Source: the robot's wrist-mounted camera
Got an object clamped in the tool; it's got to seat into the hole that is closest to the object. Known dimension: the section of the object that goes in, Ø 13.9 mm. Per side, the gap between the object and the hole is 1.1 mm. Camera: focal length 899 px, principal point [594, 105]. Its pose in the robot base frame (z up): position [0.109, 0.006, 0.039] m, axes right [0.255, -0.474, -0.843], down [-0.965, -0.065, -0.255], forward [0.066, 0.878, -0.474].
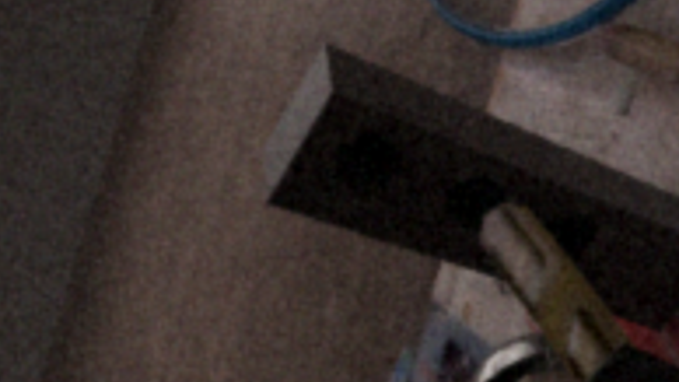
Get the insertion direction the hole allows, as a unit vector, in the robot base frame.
[0.44, 0.90, 0.00]

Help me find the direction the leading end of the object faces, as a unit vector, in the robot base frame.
[0.43, 0.86, 0.28]

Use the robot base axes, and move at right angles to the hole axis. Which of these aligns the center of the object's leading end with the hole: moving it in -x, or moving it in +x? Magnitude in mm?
6 mm -x

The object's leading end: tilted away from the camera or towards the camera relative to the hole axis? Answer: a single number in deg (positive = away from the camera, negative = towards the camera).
-11

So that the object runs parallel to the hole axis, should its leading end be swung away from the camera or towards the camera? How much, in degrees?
11° away

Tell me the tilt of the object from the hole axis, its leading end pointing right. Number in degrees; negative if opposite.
-12

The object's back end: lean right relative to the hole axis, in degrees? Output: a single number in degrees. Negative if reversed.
+12

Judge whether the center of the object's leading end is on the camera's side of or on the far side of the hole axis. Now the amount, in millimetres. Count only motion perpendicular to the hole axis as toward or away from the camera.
5 mm to the camera's side

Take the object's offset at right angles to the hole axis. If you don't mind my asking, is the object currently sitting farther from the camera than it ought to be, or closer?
closer

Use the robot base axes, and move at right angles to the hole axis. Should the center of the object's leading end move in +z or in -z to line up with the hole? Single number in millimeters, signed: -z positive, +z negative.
0

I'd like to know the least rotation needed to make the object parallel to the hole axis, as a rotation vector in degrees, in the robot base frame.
[-15, 7, 1]

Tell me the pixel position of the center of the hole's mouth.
[474, 202]

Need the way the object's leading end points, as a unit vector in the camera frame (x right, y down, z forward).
[-0.53, -0.54, 0.65]

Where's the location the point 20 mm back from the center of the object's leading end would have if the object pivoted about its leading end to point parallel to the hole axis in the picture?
[516, 266]

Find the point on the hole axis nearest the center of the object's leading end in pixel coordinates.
[486, 235]

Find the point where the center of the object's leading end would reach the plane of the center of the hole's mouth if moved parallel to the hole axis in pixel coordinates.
[484, 182]

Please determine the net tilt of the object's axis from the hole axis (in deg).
16
